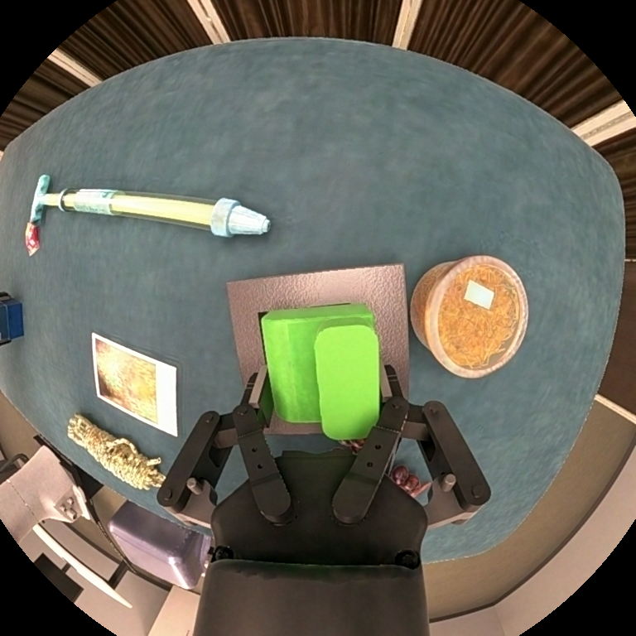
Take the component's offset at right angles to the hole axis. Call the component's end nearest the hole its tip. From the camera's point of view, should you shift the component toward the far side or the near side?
The far side

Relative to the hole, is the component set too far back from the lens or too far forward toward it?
Too far forward toward the lens, 4.5 mm.

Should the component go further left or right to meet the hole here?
left

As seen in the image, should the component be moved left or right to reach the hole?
Left

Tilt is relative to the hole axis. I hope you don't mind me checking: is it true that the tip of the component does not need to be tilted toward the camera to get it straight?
Yes

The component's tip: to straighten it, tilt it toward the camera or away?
Away, by 2°.
